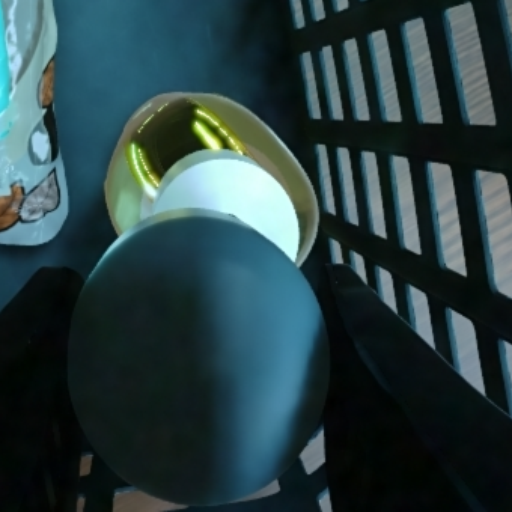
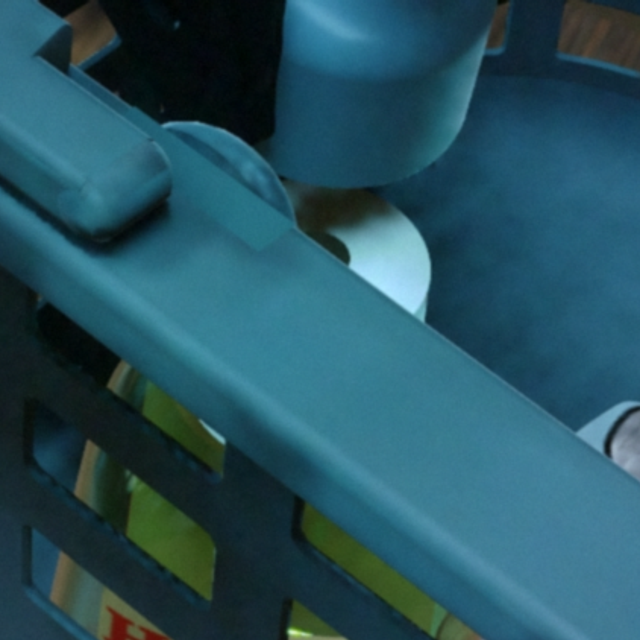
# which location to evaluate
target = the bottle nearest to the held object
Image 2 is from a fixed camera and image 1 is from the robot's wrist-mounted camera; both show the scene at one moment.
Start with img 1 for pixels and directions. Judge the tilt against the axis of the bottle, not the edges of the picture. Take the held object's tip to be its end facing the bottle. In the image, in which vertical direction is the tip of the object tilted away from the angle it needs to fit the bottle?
Down
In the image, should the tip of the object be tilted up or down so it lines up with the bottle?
up
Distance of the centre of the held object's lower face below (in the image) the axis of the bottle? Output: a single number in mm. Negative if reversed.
9.2
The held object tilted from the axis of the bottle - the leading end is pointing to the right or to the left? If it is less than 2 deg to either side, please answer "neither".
neither
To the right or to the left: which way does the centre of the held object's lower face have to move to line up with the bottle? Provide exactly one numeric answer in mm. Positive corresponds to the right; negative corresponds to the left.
6.6
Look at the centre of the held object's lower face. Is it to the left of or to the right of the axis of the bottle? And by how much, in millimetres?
Left, 6.6 mm
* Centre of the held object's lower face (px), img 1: (192, 321)
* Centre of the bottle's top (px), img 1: (224, 235)
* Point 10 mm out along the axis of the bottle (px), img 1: (229, 247)
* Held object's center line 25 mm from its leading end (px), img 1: (199, 365)
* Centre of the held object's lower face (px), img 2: (327, 75)
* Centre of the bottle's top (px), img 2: (317, 255)
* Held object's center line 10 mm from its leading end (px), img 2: (342, 21)
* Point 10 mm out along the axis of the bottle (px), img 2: (326, 198)
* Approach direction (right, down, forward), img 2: [-0.08, 0.66, 0.74]
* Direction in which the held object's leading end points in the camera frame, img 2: [-0.15, 0.58, 0.80]
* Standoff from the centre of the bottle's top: 19.1 mm
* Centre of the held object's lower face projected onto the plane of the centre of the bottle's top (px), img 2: (311, 187)
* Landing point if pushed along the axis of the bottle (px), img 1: (189, 286)
